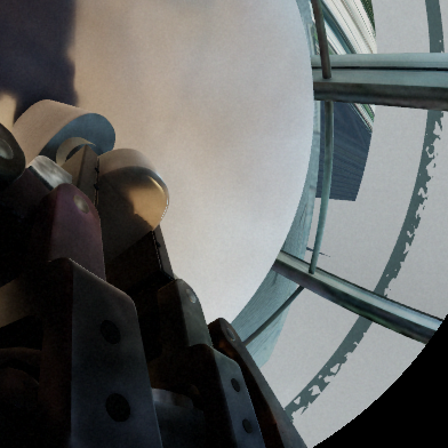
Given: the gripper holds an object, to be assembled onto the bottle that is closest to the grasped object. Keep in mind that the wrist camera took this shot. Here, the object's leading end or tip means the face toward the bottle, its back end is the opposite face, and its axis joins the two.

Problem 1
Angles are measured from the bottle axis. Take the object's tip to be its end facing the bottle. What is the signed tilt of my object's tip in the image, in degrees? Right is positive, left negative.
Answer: 22°
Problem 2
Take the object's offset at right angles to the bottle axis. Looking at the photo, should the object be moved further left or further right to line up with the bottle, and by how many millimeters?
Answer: Further left, 1.1 mm
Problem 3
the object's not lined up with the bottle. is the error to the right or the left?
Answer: to the right
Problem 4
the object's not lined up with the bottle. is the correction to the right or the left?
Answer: to the left
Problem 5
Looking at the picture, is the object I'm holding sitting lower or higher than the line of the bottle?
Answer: lower
